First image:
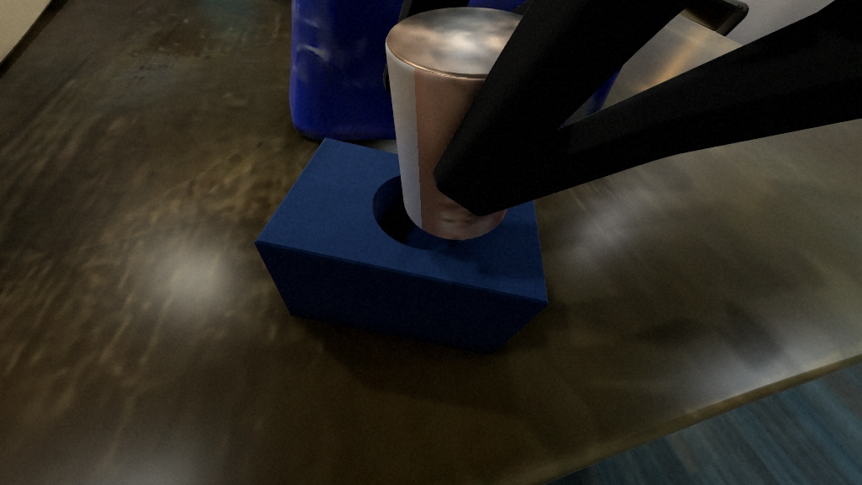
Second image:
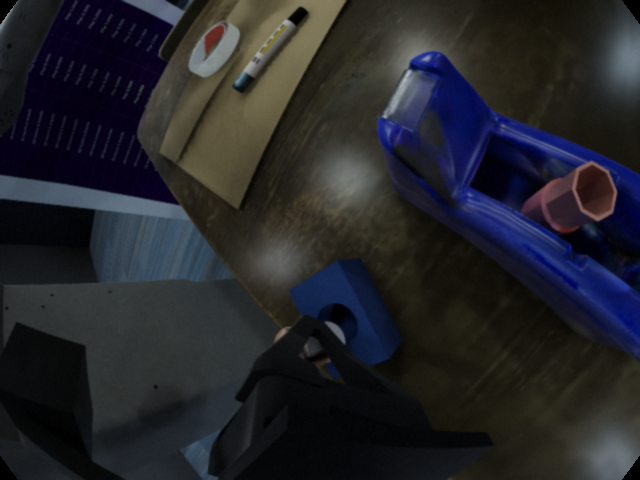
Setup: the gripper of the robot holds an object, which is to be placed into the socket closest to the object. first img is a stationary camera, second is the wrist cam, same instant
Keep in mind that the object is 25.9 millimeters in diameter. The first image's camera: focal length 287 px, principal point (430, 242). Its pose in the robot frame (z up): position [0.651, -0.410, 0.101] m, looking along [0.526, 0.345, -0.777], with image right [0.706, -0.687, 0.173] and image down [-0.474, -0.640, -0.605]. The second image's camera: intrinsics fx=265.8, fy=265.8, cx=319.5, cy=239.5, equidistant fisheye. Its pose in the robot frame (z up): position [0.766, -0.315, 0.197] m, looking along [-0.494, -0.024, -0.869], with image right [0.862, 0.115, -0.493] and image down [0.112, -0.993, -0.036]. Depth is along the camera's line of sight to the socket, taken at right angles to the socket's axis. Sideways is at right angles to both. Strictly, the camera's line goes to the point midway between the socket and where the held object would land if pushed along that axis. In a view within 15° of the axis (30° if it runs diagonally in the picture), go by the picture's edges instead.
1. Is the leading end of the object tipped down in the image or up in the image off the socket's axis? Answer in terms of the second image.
down

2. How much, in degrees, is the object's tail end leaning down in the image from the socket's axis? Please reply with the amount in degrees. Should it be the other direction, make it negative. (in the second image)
-10.0

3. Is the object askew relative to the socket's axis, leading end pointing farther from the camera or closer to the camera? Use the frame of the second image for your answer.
closer

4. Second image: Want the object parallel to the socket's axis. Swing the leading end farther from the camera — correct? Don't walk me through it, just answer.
yes

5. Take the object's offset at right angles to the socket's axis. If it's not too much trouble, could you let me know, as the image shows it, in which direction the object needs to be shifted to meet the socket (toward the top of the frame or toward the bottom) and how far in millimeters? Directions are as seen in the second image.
Toward the top of the frame, 6.4 mm

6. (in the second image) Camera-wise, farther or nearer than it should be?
Farther

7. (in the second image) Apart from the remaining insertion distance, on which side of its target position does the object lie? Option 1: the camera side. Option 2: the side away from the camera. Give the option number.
2
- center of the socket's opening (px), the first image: (425, 207)
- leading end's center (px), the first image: (455, 199)
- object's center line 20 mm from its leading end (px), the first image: (461, 128)
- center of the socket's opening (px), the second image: (336, 325)
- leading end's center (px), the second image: (328, 341)
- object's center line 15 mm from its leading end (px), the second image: (313, 345)
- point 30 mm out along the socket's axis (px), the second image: (312, 337)
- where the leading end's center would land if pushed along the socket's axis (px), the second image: (335, 336)
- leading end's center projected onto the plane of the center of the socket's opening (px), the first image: (446, 224)

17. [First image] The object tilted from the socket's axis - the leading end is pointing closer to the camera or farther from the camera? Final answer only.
farther

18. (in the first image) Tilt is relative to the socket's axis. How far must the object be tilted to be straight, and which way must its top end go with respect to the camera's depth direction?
5.0 degrees, top end away from the camera
